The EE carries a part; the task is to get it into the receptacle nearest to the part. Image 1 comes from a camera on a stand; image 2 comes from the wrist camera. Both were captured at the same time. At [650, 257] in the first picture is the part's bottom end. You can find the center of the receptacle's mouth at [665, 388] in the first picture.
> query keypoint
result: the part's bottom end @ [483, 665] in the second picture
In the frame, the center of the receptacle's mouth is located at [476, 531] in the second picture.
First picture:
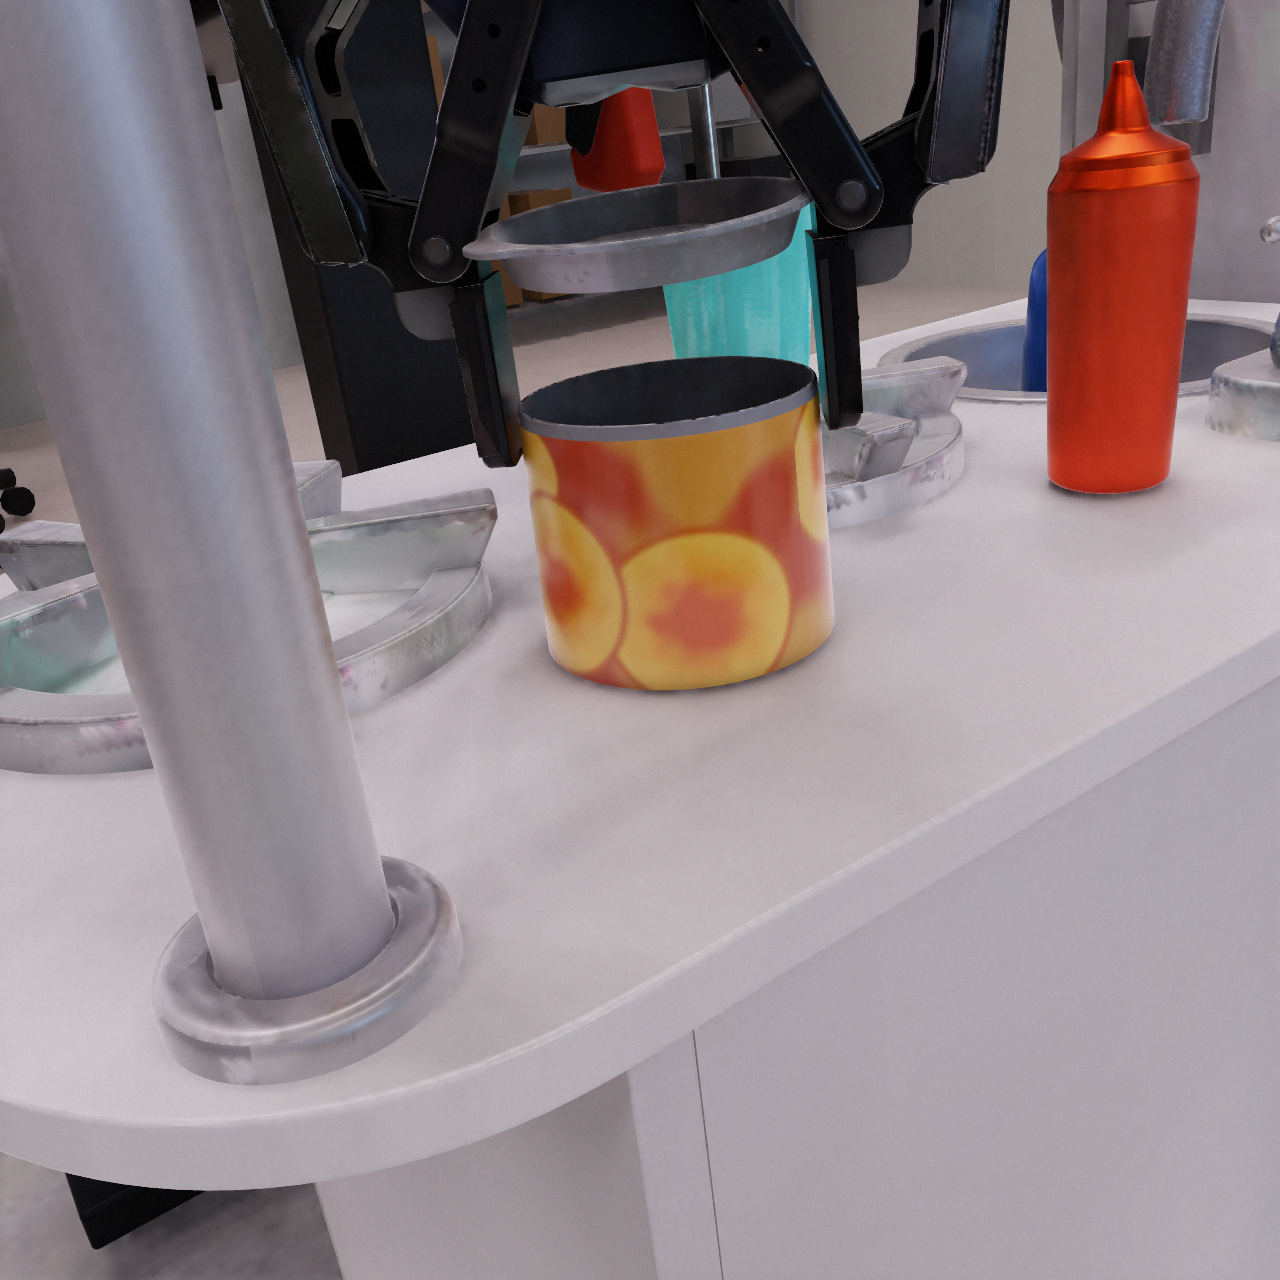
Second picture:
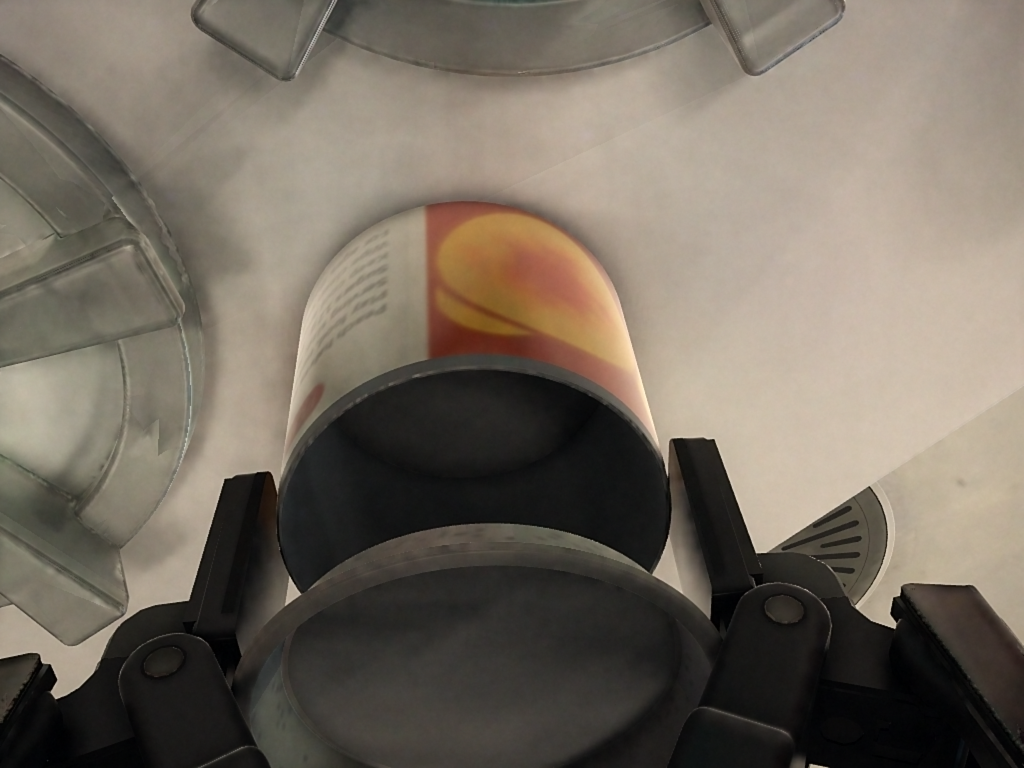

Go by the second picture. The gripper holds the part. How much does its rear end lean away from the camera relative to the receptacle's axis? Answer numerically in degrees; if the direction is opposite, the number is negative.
5
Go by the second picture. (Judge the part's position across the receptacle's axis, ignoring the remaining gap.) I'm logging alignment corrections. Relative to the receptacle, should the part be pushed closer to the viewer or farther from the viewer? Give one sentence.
It should be pushed closer to the viewer.
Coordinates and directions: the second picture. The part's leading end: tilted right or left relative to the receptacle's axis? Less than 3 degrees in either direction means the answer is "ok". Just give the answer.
ok
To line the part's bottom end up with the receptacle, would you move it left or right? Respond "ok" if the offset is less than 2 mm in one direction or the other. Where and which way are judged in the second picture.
ok
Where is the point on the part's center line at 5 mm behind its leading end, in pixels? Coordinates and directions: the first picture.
[647, 231]
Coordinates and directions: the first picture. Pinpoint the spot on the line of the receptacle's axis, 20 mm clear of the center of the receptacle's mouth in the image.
[655, 289]
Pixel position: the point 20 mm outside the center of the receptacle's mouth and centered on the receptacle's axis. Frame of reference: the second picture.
[482, 625]
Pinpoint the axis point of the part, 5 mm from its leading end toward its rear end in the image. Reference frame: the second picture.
[484, 696]
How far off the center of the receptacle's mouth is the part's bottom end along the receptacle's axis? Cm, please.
2.63 cm
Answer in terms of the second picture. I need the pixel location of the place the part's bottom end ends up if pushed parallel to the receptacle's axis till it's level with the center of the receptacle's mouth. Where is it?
[475, 537]
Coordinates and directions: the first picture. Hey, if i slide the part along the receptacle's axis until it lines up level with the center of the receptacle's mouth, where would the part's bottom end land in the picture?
[664, 389]
